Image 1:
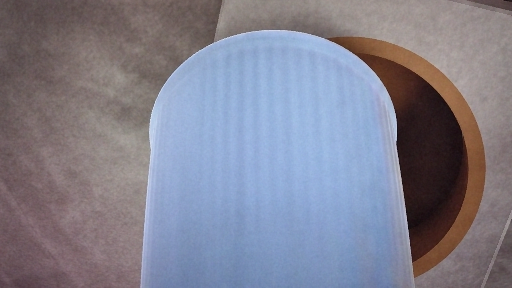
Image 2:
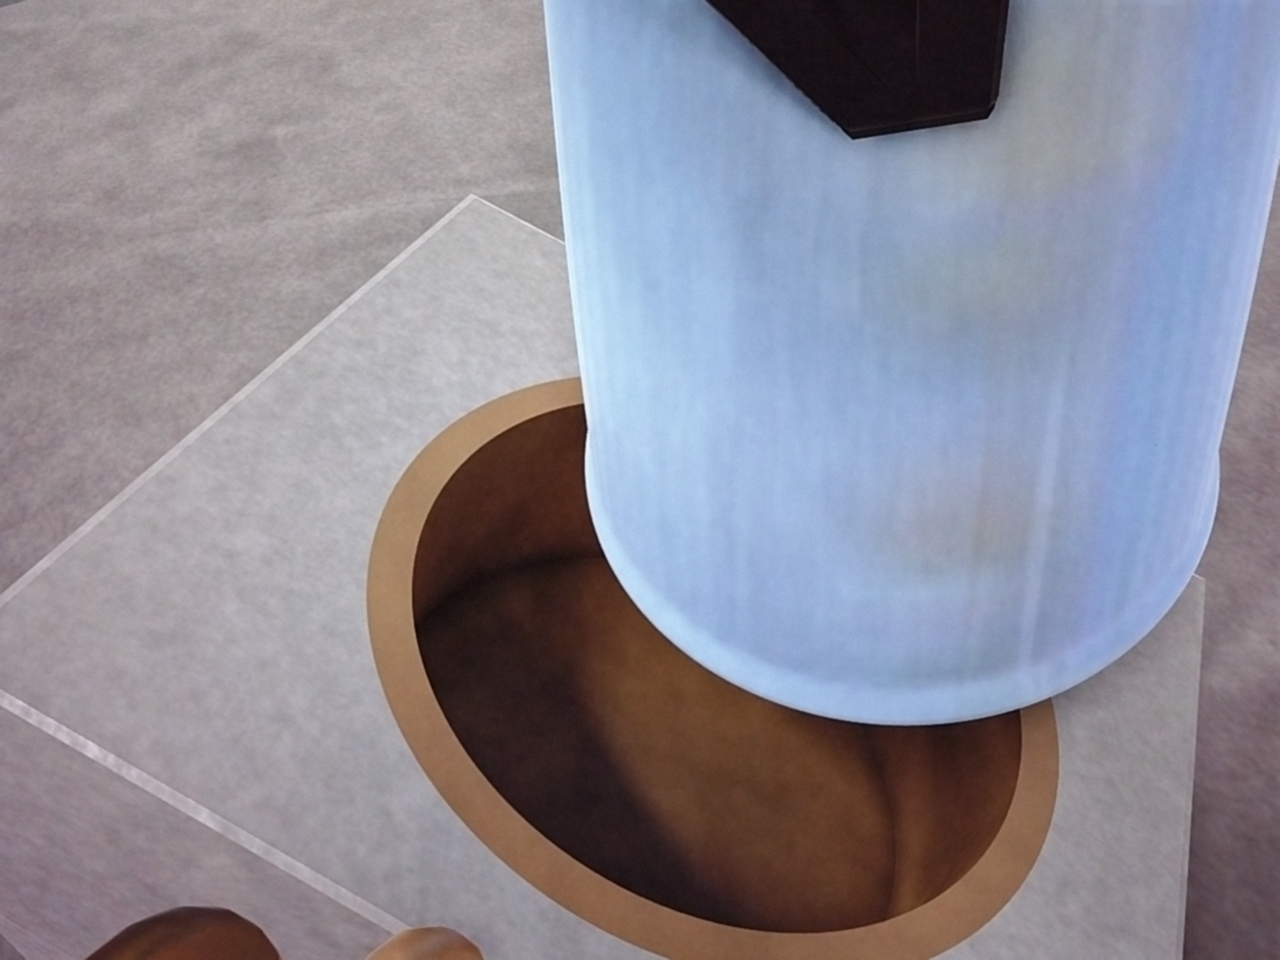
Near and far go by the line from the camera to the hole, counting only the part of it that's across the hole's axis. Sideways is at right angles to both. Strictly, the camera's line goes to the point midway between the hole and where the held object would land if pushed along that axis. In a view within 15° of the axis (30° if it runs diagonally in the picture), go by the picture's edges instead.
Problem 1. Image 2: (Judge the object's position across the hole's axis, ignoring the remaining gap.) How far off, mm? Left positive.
-5.1 mm
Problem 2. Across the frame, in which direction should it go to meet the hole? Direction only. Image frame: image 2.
left
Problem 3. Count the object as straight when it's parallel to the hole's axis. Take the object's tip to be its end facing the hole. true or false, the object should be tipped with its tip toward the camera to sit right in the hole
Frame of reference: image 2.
true
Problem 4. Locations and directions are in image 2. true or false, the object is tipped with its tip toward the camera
false
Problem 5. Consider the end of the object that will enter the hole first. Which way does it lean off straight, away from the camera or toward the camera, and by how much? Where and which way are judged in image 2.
Away from the camera, 23°
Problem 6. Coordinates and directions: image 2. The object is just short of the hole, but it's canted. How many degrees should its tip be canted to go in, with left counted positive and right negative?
+17°
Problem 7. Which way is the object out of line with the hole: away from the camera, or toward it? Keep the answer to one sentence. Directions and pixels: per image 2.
It is out of line away from the camera.
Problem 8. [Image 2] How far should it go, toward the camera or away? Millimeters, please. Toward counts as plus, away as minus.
+25.4 mm
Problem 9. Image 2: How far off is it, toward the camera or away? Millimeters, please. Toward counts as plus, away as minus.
-25.4 mm
